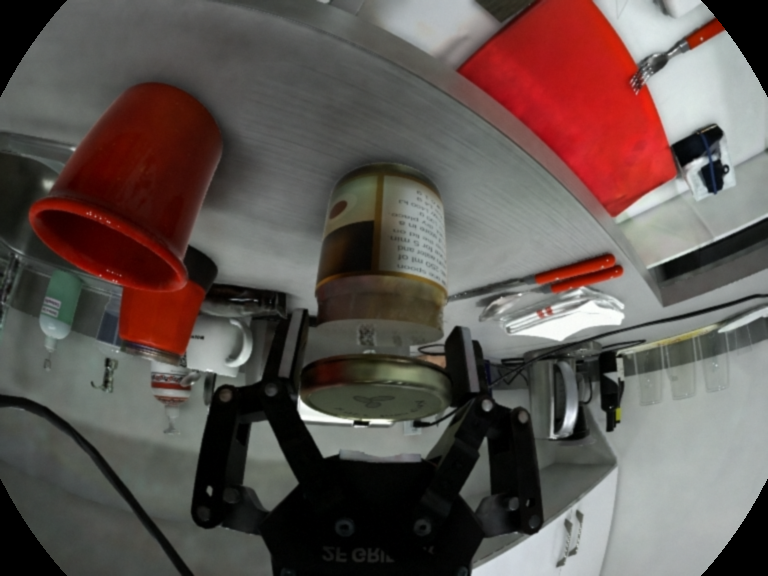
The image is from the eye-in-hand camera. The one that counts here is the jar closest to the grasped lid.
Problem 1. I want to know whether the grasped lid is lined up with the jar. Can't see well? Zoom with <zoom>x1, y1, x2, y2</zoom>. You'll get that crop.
<zoom>300, 280, 530, 510</zoom>
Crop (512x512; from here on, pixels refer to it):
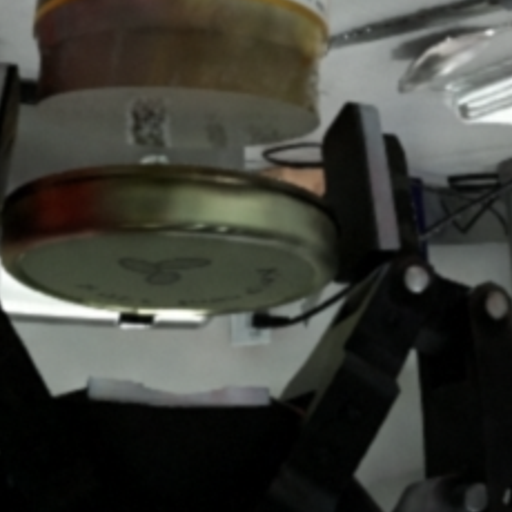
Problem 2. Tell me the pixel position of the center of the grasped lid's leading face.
(169,234)
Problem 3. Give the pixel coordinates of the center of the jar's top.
(177,123)
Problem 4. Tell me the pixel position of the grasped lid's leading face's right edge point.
(335,235)
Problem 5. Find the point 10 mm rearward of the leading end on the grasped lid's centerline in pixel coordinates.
(168,276)
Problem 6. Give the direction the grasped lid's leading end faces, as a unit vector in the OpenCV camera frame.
[0.02, -0.79, 0.62]
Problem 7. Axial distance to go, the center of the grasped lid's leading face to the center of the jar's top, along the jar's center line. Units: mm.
26.3 mm
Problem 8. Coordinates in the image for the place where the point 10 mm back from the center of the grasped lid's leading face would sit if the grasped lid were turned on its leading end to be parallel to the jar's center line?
(167,278)
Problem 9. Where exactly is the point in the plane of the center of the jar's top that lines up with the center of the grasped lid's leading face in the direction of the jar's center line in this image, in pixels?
(174,119)
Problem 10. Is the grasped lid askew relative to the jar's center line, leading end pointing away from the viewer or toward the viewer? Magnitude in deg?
17 degrees away
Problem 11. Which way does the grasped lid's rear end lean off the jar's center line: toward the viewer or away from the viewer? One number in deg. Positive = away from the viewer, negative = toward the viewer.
-17
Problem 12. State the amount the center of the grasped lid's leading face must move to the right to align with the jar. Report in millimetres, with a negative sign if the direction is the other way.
0.6
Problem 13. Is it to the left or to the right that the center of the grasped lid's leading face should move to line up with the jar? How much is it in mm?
0.6 mm right
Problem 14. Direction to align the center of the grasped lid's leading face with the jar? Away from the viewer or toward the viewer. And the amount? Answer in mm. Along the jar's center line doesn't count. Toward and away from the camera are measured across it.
Hard to tell from this view: somewhere between 4.0 mm toward and 8.0 mm away. I'd look again from closer, or from another side.
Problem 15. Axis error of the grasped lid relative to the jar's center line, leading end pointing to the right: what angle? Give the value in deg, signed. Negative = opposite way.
-1
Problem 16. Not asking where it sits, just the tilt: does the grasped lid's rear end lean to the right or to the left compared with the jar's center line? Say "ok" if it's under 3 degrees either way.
ok
